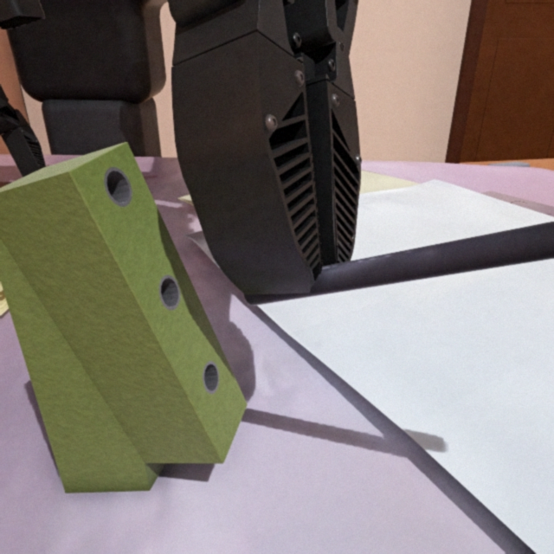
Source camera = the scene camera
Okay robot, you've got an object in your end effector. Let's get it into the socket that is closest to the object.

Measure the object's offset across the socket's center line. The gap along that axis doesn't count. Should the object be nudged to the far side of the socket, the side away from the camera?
No
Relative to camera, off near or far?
Far
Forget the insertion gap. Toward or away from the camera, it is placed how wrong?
Too far away from the camera
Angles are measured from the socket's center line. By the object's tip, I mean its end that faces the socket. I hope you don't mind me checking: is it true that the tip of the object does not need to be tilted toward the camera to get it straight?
No
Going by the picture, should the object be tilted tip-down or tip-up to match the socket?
tip-up
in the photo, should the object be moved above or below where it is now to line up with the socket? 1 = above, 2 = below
1
